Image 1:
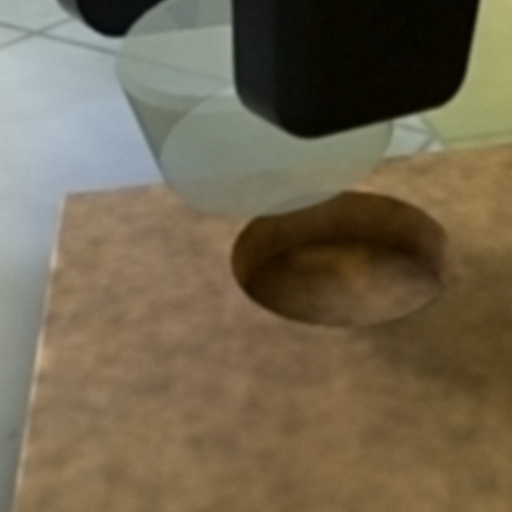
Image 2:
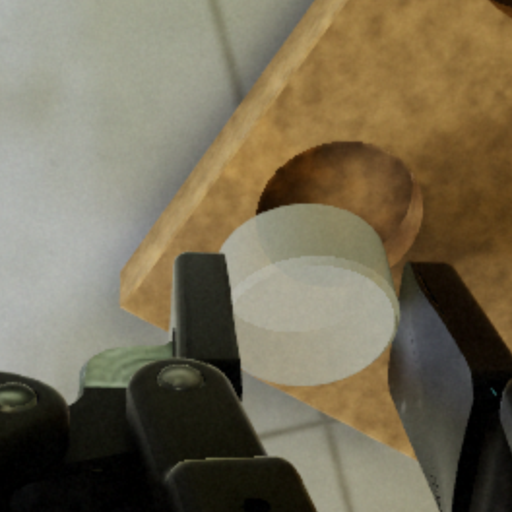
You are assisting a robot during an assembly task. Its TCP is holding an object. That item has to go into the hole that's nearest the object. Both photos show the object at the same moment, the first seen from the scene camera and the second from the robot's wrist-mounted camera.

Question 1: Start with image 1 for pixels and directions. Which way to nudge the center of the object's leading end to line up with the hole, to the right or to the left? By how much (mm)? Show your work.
Leading end at x=276, y=137, hole at x=343, y=250
Gap along the axis ≈ 13.2 mm
Pushed straight in, it lands at x=286, y=232
Its miss has a component of 56.0 px to the left
Scale that way ≈ 7.94 px/mm
Offset = 56.0 / 7.94 = 7.1 mm
Final answer: Right, 7.1 mm

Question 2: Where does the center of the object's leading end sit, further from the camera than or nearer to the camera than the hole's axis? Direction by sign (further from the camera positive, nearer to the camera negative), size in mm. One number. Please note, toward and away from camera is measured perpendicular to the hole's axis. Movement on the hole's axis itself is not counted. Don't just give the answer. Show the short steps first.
Image 1: leading end at x=276, y=137, hole at x=343, y=250
Image 2: leading end at x=299, y=271, hole at x=338, y=217
Let g be the gap along the axis, d the offset away from image 1's camera, and s the offset to the right in image 1
s ≈ -7.1 mm
In image 1 it looks 13.1 mm out along the axis: 0.8 g + 0.6 d + 0.03 s = 13.1
In image 2 it looks 6.2 mm out along the axis: 0.5 g - 0.76 d - 0.42 s = 6.2
Solving: g = 13.3 mm, d = 4.5 mm
Final answer: +4.5

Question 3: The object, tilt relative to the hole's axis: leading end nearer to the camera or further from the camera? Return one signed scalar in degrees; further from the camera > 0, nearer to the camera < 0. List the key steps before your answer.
Leading end at x=276, y=137
10 mm back along its center line: x=253, y=54
If it were straight, that would be at x=267, y=48
The difference has a component of 4.1 px nearer to the camera
At about 3.76 px/mm, that's 4.1 / 3.76 = 1.1 mm
Its rear end leans asin(1.1 / 10) = 6° that way, so its leading end points further from the camera
Final answer: +6

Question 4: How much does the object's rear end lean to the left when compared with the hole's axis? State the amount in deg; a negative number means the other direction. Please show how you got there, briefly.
Leading end at x=276, y=137
10 mm back along its center line: x=253, y=54
If it were straight, that would be at x=267, y=48
The difference has a component of 13.5 px to the left
At about 9.79 px/mm, that's 13.5 / 9.79 = 1.4 mm
Its rear end leans asin(1.4 / 10) = 8° that way, so its leading end points to the right
Final answer: +8
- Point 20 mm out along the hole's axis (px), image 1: x=338, y=95
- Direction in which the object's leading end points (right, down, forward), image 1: [0.10, 0.62, 0.78]
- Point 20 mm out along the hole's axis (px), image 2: x=360, y=280
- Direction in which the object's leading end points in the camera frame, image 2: [0.01, -0.65, 0.76]
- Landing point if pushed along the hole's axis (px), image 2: x=289, y=230
